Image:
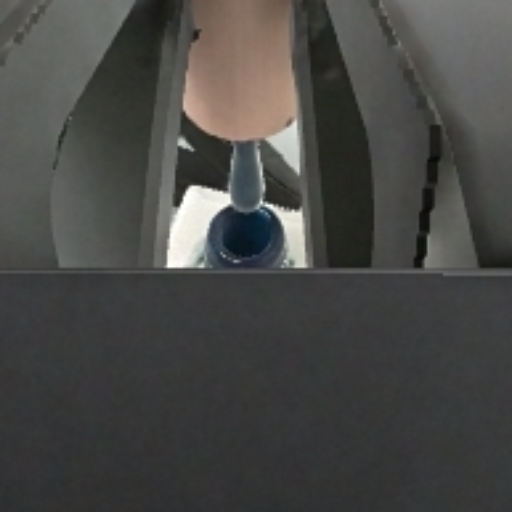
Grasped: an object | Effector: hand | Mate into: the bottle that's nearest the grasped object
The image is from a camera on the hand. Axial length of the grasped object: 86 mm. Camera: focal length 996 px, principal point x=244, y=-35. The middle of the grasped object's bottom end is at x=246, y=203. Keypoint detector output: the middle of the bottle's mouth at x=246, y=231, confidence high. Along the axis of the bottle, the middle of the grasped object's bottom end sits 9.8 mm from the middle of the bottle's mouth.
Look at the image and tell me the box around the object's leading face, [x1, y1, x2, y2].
[230, 189, 262, 217]
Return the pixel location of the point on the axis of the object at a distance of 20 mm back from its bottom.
x=244, y=114
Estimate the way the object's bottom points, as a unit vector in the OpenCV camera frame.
[0.01, 0.71, 0.70]
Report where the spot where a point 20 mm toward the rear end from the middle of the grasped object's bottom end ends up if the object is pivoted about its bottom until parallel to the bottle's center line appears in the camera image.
x=245, y=111
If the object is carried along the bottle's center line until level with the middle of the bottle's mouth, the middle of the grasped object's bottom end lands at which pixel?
x=247, y=241
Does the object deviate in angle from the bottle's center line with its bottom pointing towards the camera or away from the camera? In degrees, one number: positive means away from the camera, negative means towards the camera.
1
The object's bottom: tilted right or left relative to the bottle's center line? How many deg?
0 deg
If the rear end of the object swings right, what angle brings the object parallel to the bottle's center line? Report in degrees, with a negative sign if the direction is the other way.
0
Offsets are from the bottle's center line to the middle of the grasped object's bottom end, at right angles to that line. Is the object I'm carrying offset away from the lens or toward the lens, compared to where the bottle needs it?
It's offset toward the lens.
